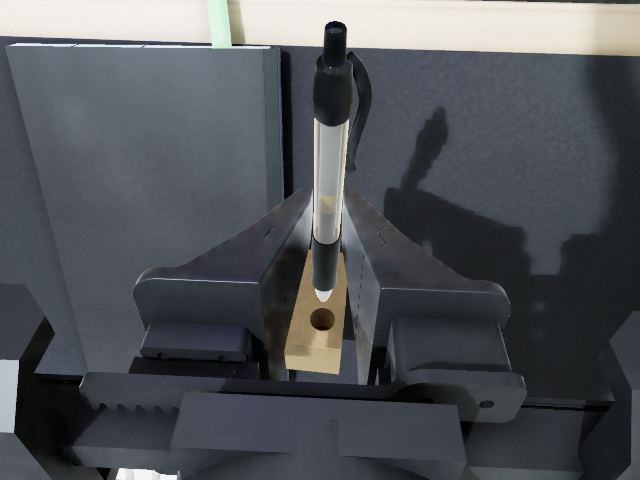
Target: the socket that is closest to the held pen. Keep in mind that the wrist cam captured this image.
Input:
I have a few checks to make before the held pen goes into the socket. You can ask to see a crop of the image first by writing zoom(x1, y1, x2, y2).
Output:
zoom(250, 230, 380, 360)
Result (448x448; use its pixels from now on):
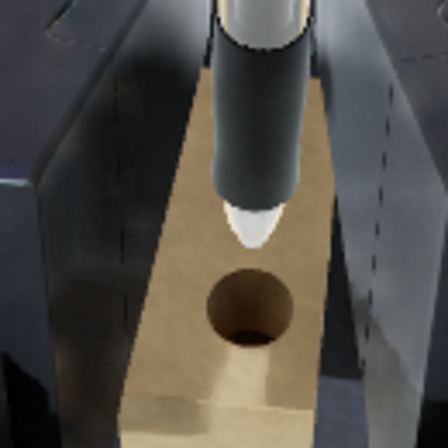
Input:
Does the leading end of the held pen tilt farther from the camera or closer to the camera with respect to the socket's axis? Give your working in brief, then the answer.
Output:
If it were straight, the held pen would be seen about 29° from end-on
It's seen about 27° from end-on
Its back end leans 29 - 27 = 2° closer to the camera, so its leading end points farther from the camera
Answer: farther
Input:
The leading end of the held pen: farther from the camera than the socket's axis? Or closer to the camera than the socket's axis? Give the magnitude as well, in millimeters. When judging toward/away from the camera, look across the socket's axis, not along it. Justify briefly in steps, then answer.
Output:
Leading end at [252, 235], socket at [250, 307]
Gap along the axis ≈ 21.2 mm
Pushed straight in, it lands at [250, 307]
Its miss has a component of 0.3 px farther from the camera
Scale that way ≈ 6.12 px/mm
Offset = 0.3 / 6.12 = 0.0 mm
Answer: 0.0 mm
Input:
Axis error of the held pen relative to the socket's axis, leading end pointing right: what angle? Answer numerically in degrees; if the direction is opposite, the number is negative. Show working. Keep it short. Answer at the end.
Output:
Leading end at [252, 235]
50 mm back along its center line: [261, 37]
If it were straight, that would be at [258, 19]
The difference has a component of 3.6 px right
At about 8.8 px/mm, that's 3.6 / 8.8 = 0.4 mm
Its back end leans asin(0.4 / 50) = 0° that way
Answer: 0
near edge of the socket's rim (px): [249, 347]
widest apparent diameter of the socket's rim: 88 px
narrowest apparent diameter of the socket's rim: 79 px
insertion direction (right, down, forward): [-0.01, 0.59, 0.81]
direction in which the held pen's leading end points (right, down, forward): [-0.02, 0.55, 0.84]
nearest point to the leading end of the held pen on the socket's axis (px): [252, 236]
